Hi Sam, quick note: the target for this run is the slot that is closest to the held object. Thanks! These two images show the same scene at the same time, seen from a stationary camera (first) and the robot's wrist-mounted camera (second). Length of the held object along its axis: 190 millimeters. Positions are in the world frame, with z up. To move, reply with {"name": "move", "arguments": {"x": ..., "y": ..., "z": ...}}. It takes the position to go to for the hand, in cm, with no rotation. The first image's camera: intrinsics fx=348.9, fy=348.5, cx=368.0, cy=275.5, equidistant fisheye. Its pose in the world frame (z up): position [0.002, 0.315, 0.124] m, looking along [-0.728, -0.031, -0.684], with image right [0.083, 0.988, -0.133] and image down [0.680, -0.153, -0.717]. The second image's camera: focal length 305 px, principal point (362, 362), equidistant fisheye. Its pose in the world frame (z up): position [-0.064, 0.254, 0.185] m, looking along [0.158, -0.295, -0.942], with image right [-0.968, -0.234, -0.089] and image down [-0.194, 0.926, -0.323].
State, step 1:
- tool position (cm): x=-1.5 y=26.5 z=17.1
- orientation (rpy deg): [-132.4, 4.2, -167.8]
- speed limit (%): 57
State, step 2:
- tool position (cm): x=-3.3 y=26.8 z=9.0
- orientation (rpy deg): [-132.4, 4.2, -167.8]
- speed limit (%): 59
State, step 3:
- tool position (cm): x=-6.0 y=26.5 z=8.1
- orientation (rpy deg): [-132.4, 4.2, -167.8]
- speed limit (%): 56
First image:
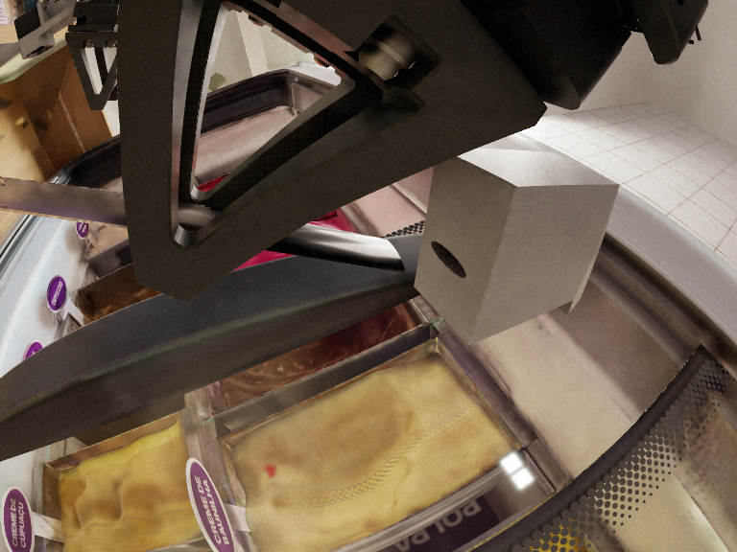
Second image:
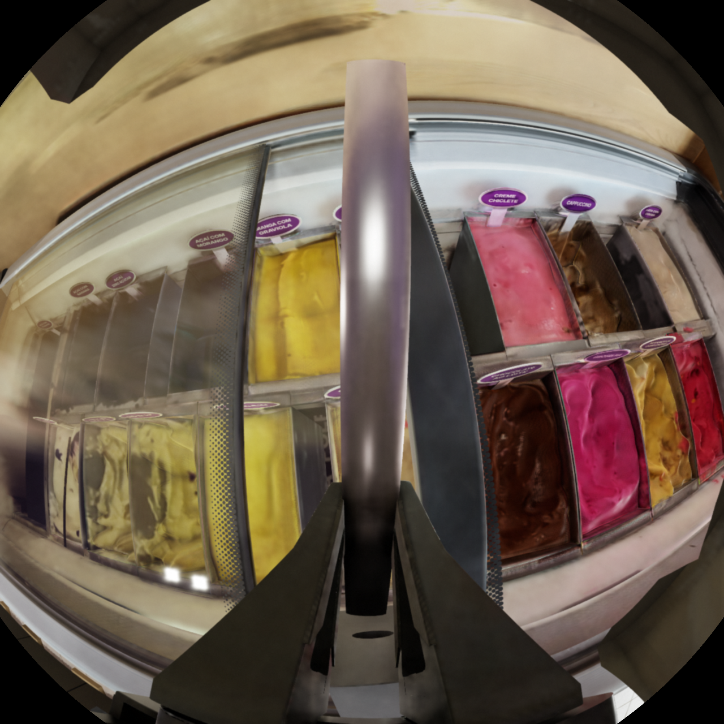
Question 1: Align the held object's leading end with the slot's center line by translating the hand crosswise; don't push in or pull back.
{"name": "move", "arguments": {"x": -6.0, "y": 26.4, "z": 7.6}}
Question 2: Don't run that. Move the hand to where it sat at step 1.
{"name": "move", "arguments": {"x": -1.5, "y": 26.5, "z": 17.1}}
